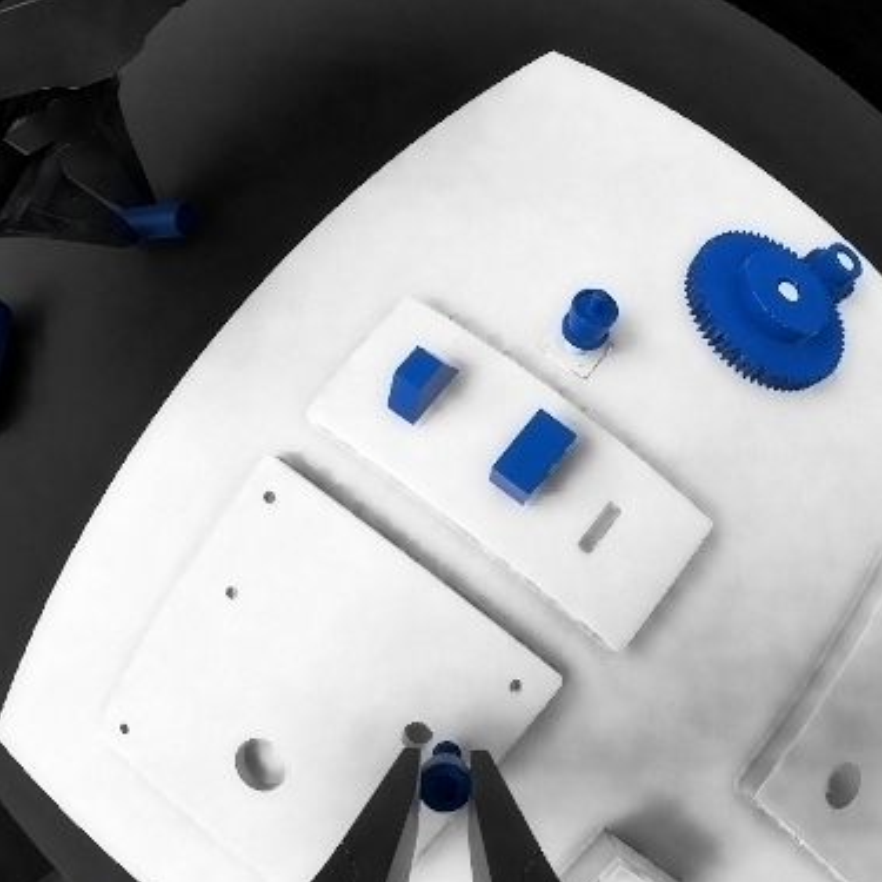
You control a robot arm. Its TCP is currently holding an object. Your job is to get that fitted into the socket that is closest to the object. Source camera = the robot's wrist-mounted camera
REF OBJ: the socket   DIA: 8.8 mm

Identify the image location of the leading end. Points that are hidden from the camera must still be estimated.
(446, 754)

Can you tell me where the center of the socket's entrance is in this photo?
(417, 737)

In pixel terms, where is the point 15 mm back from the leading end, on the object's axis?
(445, 771)

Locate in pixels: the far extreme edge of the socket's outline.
(414, 752)

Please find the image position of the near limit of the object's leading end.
(449, 740)

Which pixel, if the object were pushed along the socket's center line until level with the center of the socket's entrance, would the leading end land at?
(447, 749)

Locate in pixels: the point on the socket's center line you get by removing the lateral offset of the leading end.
(416, 741)

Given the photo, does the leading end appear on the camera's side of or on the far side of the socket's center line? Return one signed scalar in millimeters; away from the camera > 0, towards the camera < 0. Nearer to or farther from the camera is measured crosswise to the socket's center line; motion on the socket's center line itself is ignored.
1.8

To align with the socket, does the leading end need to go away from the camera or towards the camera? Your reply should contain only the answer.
towards

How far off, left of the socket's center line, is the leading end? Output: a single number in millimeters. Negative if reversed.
-9.1
